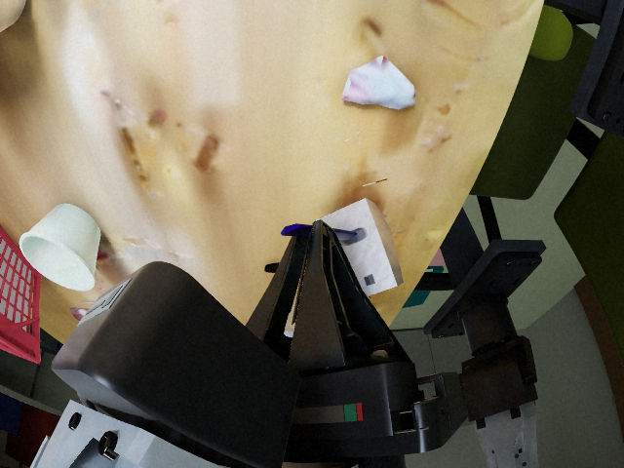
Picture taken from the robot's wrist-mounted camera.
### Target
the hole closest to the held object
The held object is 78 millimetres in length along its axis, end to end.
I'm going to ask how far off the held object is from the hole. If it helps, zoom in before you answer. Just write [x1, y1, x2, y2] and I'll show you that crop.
[300, 190, 400, 290]
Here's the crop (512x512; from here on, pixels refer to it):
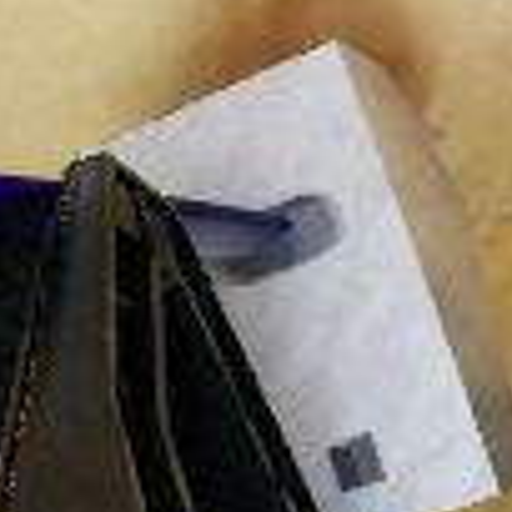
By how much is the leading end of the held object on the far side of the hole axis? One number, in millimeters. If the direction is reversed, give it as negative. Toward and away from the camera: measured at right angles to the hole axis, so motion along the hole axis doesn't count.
0.7
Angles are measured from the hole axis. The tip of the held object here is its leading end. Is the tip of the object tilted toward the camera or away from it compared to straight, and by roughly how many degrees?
Toward the camera, 3°
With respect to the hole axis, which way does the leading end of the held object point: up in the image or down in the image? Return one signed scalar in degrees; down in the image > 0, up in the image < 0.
-1
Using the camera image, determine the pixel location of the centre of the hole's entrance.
(277, 237)
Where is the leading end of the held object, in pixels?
(266, 237)
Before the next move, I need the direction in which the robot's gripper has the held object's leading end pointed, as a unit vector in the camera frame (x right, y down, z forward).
[0.49, 0.05, 0.87]
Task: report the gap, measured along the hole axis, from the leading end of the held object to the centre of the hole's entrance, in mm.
2.6
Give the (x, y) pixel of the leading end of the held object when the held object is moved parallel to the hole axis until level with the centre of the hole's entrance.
(272, 238)
